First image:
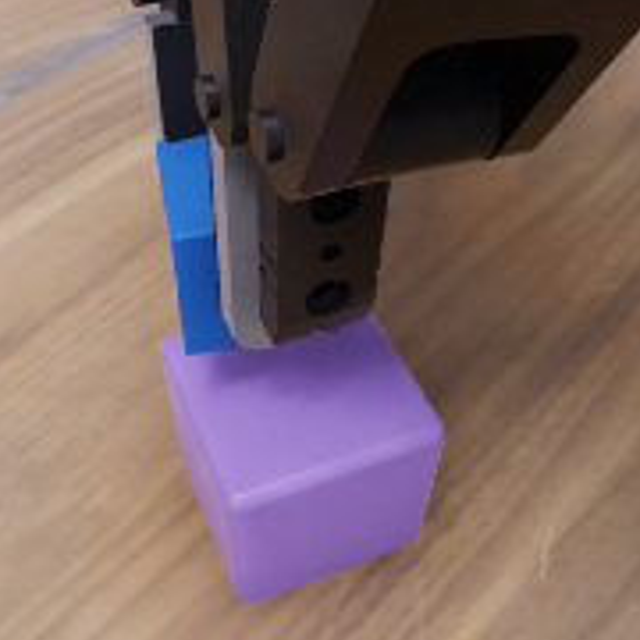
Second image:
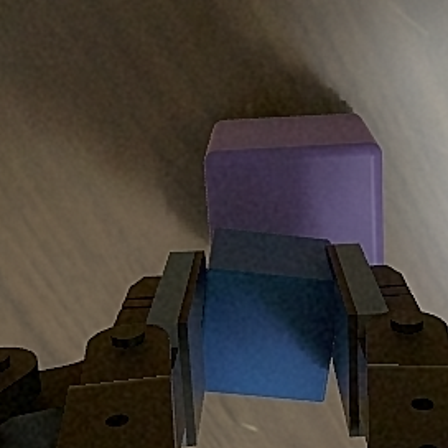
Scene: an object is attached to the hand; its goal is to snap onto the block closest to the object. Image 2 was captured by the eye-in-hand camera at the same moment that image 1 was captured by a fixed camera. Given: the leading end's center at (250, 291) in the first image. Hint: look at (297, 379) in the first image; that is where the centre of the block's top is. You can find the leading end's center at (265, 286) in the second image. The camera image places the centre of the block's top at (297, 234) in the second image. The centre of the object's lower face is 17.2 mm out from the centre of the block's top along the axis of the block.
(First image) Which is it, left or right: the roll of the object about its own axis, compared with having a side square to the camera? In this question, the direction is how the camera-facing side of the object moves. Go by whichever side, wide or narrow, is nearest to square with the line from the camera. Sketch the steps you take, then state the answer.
Across its leading end, its midline runs from (176, 303) to (322, 281)
Square to the camera, that would run from (176, 295) to (323, 289)
So it's rolled about 9° right
Final answer: Right
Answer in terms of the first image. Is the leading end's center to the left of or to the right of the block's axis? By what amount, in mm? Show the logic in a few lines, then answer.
Leading end at (250, 291), block at (297, 379)
Gap along the axis ≈ 17.2 mm
Pushed straight on, it lands at (254, 358)
Its miss has a component of 42.4 px left
Scale that way ≈ 5.49 px/mm
Offset = 42.4 / 5.49 = 7.7 mm
Final answer: Left, 7.7 mm
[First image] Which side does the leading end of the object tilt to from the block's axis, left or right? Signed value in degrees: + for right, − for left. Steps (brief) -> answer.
Leading end at (250, 291)
10 mm back along its center line: (248, 247)
If it were straight, that would be at (247, 247)
The difference has a component of 1.0 px right
At about 6.27 px/mm, that's 1.0 / 6.27 = 0.2 mm
Its rear end leans asin(0.2 / 10) = 1° that way, so its leading end points left
Final answer: -1
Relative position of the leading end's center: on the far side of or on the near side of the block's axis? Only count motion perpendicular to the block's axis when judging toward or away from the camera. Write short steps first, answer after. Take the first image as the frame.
The first image: leading end at (250, 291), block at (297, 379)
The second image: leading end at (265, 286), block at (297, 234)
Let g be the gap along the axis, d the offset away from the first image's camera, and s the offset to the right in the first image
s ≈ -7.7 mm
In the first image it looks 14.9 mm out along the axis: 0.64 g + 0.77 d + 0.03 s = 14.9
In the second image it looks -8.2 mm across the axis (right is positive): -0.91 d + 0.41 s = -8.2
Solving: g = 17.0 mm, d = 5.5 mm
Final answer: Far side
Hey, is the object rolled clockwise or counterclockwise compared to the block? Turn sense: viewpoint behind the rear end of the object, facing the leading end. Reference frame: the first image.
Clockwise
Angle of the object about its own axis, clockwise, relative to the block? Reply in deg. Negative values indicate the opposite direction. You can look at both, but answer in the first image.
10
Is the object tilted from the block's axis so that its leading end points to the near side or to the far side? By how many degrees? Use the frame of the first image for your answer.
0°
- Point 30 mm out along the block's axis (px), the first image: (297, 254)
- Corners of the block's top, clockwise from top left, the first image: (158, 336), (351, 279), (448, 428), (229, 505)
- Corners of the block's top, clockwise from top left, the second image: (204, 156), (381, 146), (383, 308), (217, 318)
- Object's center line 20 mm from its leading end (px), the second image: (267, 327)
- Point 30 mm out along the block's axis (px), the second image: (303, 285)
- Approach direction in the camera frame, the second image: [-0.03, -0.29, 0.96]
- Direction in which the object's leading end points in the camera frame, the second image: [-0.04, -0.28, 0.96]
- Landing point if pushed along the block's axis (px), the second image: (265, 258)
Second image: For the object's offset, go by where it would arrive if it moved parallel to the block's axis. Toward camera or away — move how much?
5.3 mm toward the camera.
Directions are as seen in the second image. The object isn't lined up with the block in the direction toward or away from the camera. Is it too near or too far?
Too far
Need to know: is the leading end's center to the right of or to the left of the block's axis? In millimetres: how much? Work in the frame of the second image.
Left, 7.8 mm
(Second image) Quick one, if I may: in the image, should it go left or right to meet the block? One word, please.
right
